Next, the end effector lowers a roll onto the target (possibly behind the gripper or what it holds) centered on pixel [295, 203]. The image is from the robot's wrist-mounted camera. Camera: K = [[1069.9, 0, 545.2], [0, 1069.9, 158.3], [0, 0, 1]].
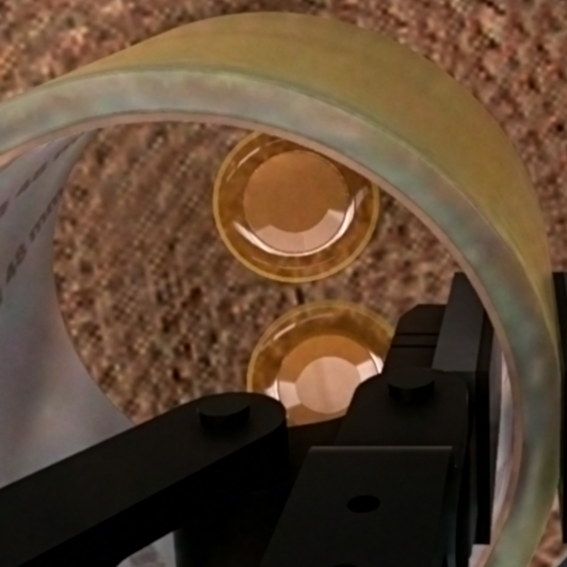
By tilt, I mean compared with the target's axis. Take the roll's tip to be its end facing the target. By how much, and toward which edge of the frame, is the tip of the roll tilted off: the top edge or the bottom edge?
11.5° toward the top edge
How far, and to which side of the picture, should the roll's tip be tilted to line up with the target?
6.8° to the left
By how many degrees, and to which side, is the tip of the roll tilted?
6.8° to the right
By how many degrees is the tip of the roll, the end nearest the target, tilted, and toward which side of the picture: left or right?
6.8° to the right
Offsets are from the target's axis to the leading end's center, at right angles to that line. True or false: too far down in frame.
True
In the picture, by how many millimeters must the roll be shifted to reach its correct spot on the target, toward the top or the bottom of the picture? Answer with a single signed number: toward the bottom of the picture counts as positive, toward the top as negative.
-11 mm
